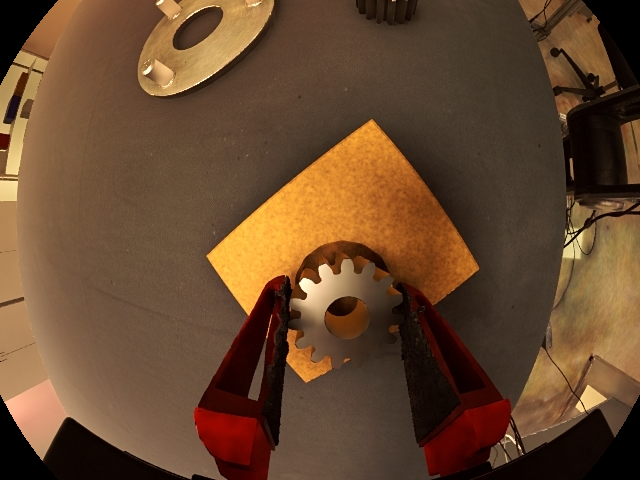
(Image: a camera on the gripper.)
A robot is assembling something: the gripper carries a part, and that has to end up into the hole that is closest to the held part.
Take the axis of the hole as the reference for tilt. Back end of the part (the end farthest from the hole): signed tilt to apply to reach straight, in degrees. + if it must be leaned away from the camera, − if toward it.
5°
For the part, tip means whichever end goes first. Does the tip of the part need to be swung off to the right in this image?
Yes.
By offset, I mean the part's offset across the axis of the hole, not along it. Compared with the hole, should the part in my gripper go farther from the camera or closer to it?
It should go closer to the camera.
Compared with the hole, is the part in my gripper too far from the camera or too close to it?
It's too far from the camera.
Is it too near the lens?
No
